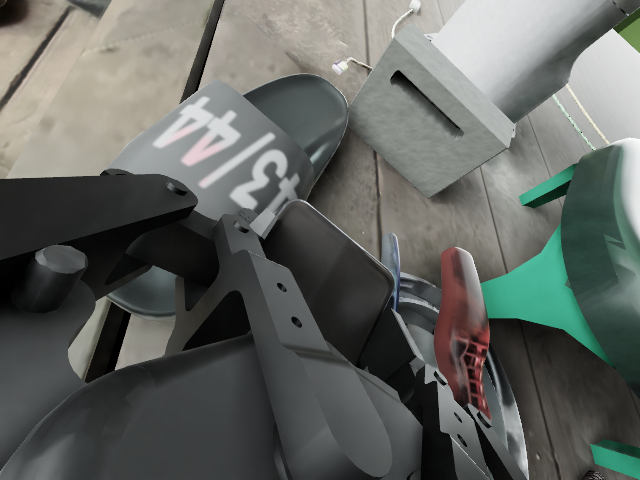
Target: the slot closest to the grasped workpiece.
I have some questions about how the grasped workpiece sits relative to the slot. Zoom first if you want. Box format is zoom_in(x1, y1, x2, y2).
zoom_in(210, 10, 530, 330)
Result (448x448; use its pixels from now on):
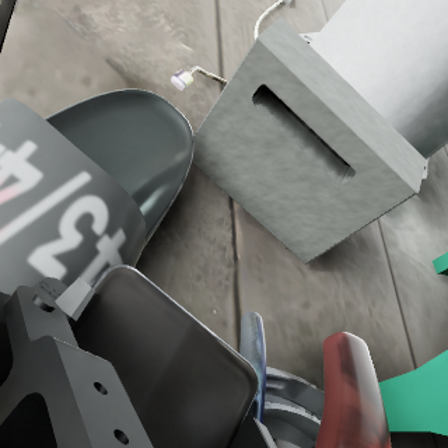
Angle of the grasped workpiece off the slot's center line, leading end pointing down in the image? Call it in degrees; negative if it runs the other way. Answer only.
-10
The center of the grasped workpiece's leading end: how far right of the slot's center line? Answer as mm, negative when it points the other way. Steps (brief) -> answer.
Leading end at (192, 318), slot at (303, 136)
Gap along the axis ≈ 151.9 mm
Pushed straight in, it lands at (308, 137)
Its miss has a component of 5.2 px right
Scale that way ≈ 1.76 px/mm
Offset = 5.2 / 1.76 = 3.0 mm
So: 3.0
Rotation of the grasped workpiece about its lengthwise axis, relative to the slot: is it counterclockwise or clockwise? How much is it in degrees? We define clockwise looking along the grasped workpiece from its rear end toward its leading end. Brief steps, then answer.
Across its leading end, its midline runs from (124, 263) to (254, 369)
Matched to the slot, that would run from (123, 265) to (257, 368)
So it's rolled about 4° clockwise
So: 4° clockwise
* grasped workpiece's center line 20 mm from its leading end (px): (164, 362)
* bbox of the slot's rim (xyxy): [253, 84, 352, 183]
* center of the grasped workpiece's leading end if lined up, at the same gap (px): (185, 315)
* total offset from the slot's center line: 3.0 mm
